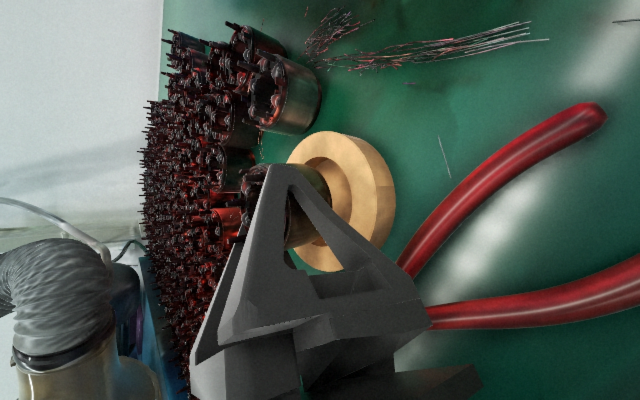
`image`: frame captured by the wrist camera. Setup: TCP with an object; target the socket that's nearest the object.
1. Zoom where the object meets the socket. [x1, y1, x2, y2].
[160, 90, 380, 310]
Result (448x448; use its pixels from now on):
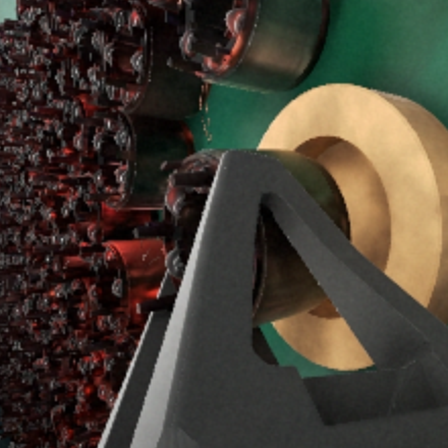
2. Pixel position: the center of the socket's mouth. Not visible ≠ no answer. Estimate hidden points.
(320, 227)
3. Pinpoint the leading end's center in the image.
(297, 230)
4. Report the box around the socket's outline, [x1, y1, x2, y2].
[266, 135, 390, 319]
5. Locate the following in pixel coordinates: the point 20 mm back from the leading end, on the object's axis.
(242, 237)
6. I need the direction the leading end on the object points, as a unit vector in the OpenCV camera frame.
[0.73, -0.10, 0.68]
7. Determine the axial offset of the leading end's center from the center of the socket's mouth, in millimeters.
2.8 mm
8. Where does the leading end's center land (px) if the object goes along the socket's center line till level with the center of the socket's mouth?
(304, 230)
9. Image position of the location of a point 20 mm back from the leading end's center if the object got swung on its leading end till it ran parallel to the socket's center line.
(242, 232)
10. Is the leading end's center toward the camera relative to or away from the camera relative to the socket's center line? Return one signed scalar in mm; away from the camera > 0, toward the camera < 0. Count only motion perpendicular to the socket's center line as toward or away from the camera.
7.5
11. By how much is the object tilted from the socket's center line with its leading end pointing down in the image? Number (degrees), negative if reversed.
-4
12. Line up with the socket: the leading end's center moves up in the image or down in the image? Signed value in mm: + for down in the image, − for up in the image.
-0.5
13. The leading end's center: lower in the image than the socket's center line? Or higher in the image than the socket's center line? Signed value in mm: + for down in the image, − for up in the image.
0.5
